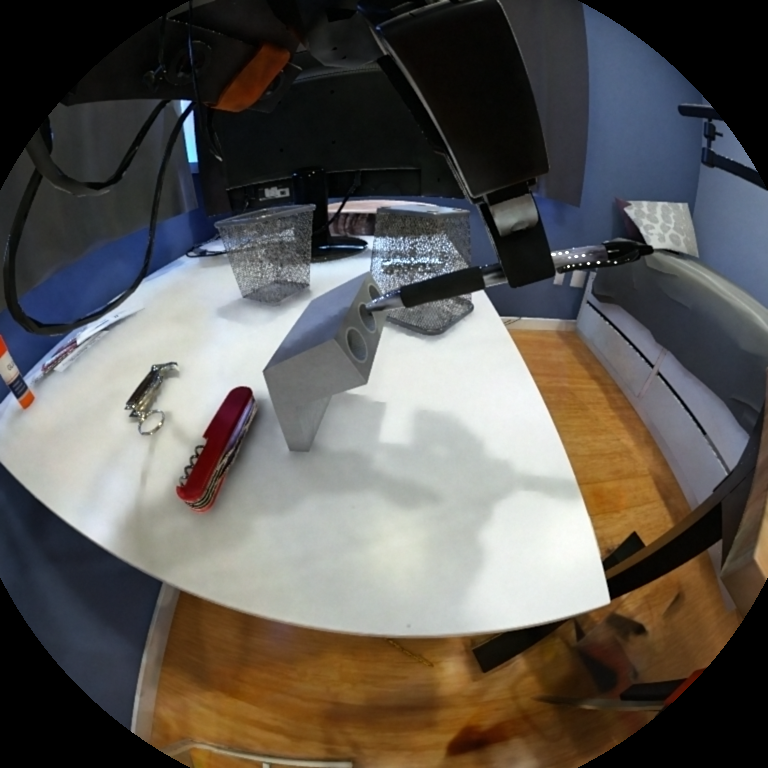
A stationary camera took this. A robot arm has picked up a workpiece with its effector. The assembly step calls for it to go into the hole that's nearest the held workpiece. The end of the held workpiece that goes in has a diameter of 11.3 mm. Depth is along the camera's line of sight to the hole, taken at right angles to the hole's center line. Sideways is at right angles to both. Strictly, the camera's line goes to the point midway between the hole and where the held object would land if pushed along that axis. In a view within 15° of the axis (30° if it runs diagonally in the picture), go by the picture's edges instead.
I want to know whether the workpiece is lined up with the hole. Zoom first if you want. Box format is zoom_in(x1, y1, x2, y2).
zoom_in(340, 260, 440, 360)
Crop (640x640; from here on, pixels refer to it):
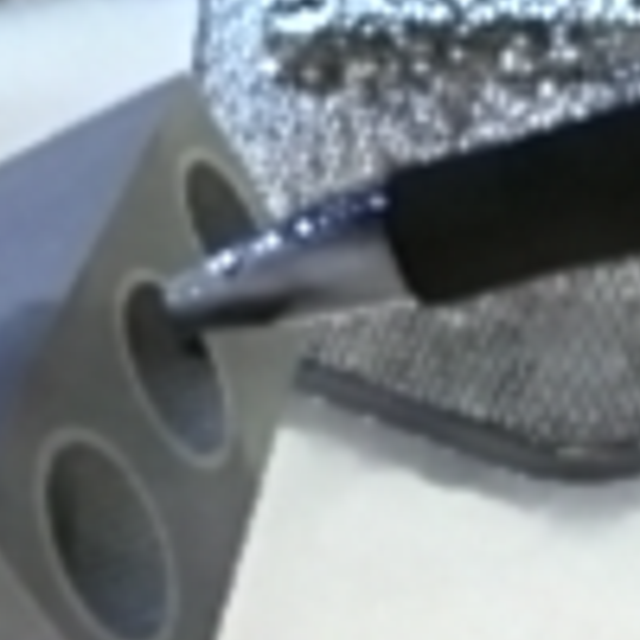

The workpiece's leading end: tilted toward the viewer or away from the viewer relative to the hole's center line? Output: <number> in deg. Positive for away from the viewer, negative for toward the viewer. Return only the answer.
-1

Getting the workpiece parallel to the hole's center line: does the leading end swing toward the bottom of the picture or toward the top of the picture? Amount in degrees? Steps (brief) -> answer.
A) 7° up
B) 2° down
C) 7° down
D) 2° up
Leading end at (177,308)
30 mm back along its center line: (547,203)
If it were straight, that would be at (529,159)
The difference has a component of 47.0 px toward the bottom of the picture
At about 13.76 px/mm, that's 47.0 / 13.76 = 3.4 mm
Its back end leans asin(3.4 / 30) = 7° that way, so its leading end points toward the top of the picture
=> C

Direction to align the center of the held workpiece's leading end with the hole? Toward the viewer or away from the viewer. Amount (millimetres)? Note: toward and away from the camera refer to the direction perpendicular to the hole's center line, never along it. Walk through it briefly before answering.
Leading end at (177,308), hole at (176,367)
Gap along the axis ≈ 0.8 mm
Pushed straight in, it lands at (168,312)
Its miss has a component of 14.6 px away from the viewer
Scale that way ≈ 5.3 px/mm
Offset = 14.6 / 5.3 = 2.8 mm
=> toward, 2.8 mm
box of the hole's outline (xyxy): [123, 281, 226, 455]
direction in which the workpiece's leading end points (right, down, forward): [-0.91, 0.17, 0.38]
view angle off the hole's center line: 66°
